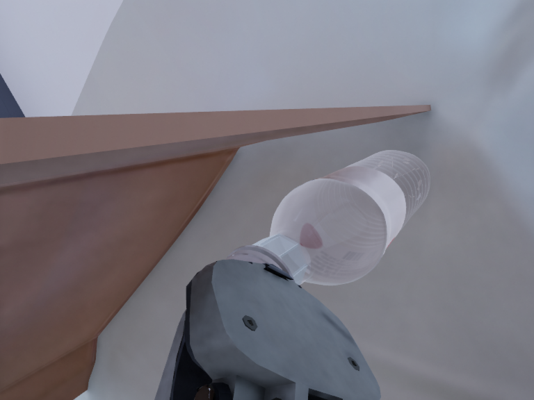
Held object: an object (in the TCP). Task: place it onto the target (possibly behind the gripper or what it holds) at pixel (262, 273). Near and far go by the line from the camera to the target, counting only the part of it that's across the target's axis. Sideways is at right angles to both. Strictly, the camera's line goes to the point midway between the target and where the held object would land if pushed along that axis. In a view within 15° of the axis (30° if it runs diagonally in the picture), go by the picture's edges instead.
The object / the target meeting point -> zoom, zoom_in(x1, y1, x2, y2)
zoom_in(210, 190, 340, 320)
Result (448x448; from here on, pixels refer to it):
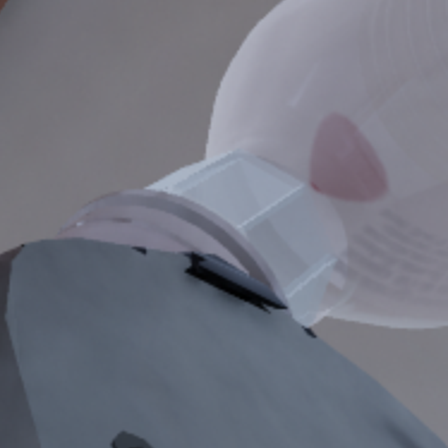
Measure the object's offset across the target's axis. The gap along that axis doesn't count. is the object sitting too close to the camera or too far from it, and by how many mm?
too close to the camera, 2.1 mm
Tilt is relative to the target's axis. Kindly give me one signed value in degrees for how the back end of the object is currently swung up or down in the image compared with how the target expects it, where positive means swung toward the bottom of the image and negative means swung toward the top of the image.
+8°
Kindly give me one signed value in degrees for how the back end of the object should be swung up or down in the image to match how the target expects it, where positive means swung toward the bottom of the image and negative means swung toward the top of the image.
-8°
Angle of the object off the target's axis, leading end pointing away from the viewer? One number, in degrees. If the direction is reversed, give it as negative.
1
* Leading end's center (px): (167, 316)
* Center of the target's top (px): (181, 288)
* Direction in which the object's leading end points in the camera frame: [0.45, -0.30, 0.84]
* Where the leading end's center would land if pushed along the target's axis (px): (200, 293)
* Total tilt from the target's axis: 8°
